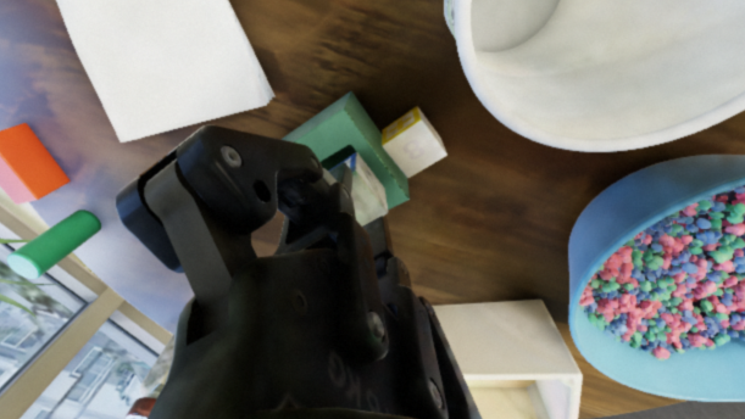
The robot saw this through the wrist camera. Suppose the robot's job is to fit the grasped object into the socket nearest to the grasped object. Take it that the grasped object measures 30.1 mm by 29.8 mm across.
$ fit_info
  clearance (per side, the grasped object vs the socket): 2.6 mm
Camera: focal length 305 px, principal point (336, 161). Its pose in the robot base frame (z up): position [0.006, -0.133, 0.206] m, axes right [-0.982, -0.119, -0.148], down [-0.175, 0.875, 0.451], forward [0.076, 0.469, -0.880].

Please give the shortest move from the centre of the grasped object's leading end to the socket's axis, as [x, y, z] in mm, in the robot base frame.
[5.3, -0.1, 0.0]

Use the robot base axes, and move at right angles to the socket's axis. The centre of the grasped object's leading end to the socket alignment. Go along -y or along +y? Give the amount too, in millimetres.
-y, 0.1 mm

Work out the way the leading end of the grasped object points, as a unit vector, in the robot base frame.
[0.04, 0.13, -0.99]

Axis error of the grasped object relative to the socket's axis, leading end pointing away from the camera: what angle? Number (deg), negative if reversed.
+7.6

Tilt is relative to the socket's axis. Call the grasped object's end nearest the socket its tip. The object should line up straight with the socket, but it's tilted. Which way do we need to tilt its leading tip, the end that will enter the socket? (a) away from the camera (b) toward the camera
b

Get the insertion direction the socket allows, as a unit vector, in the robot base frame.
[0.00, 0.00, -1.00]

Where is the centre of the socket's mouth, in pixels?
(343, 178)

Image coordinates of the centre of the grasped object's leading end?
(351, 182)

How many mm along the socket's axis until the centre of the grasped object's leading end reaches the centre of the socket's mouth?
3.2 mm

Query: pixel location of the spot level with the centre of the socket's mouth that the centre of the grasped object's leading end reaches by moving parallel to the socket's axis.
(352, 180)

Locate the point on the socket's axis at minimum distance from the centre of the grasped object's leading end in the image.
(343, 181)
